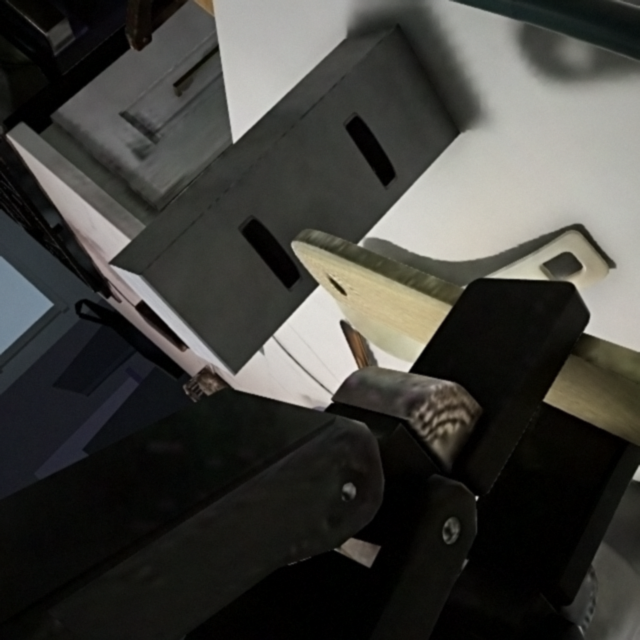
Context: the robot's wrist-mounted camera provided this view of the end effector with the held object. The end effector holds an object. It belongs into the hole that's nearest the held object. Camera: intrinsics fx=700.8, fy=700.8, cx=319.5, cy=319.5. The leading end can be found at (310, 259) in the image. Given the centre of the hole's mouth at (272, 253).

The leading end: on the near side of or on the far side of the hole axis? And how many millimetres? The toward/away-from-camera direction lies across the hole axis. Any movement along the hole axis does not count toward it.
Near side, 2.7 mm
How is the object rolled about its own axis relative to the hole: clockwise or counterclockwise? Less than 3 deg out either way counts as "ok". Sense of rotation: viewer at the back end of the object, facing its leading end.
ok
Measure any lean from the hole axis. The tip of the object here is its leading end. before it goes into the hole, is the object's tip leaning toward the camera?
no
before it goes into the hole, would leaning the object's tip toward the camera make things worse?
no
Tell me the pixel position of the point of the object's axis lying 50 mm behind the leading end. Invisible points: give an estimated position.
(400, 295)
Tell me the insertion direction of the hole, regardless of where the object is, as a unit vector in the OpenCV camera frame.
[-0.52, -0.17, 0.84]
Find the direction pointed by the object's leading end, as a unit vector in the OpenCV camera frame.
[-0.44, -0.25, 0.86]
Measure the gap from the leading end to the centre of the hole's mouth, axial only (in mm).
29.6 mm
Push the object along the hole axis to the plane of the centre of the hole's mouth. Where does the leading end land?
(266, 251)
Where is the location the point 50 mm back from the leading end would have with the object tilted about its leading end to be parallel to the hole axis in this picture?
(415, 280)
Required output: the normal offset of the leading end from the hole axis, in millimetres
2.7 mm
